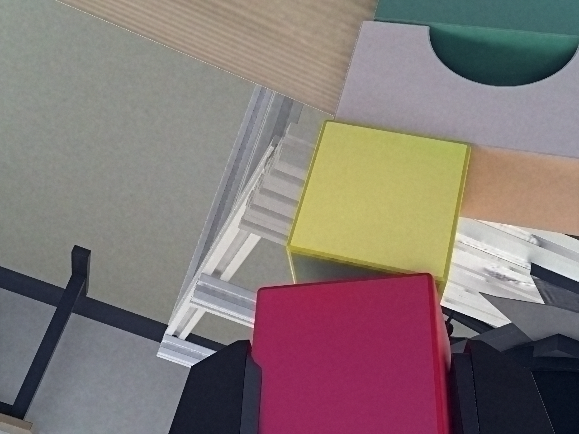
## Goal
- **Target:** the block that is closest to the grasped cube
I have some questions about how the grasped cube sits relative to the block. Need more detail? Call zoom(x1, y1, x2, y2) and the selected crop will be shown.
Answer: zoom(190, 114, 510, 434)
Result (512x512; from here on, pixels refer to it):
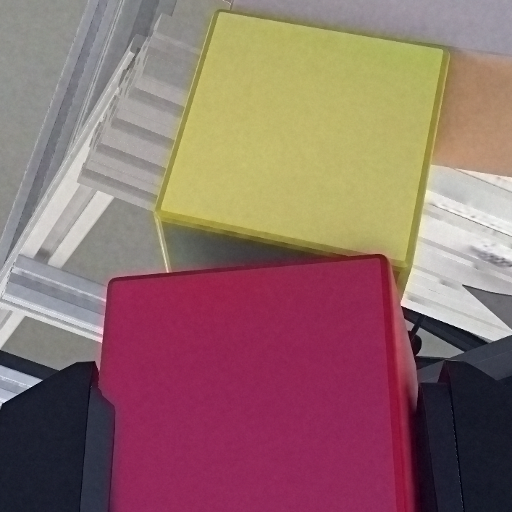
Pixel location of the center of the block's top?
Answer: (276,291)
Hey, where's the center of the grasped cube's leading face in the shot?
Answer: (269,319)
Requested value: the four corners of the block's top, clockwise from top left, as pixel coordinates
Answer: (149,214), (413,270), (386,356), (170,307)
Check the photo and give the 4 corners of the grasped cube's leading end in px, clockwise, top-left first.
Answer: (105,274), (388,248), (416,360), (176,375)
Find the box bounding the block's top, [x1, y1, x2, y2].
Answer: [149, 214, 413, 356]
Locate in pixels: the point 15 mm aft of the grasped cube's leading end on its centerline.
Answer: (269,446)
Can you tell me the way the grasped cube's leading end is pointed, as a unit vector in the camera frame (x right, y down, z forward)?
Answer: [0.06, -0.83, 0.55]
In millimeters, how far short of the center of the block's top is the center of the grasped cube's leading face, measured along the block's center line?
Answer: 5.5 mm
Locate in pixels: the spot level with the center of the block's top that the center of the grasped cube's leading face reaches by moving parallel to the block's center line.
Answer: (279,276)
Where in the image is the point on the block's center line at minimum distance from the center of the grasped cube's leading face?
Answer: (267,333)
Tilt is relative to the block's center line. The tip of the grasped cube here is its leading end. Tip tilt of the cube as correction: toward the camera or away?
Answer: As correction, the tip should be tilted 6.7° toward the camera.
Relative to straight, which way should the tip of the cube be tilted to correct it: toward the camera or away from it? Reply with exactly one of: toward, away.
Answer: toward
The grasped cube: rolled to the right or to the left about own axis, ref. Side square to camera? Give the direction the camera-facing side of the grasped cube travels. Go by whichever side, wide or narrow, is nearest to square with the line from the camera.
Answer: Left
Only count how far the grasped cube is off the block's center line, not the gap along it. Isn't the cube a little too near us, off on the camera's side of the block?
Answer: Yes
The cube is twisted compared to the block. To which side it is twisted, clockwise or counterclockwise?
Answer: Counterclockwise
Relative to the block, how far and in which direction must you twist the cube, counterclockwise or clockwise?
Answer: Twist it 12.5° clockwise.
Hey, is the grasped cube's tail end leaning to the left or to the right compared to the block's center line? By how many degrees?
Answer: 12.0° right
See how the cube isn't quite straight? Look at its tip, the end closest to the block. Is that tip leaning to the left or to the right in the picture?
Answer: Left
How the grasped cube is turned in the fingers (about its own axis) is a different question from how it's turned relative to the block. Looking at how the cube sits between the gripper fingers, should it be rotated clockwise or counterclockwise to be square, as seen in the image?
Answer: Clockwise
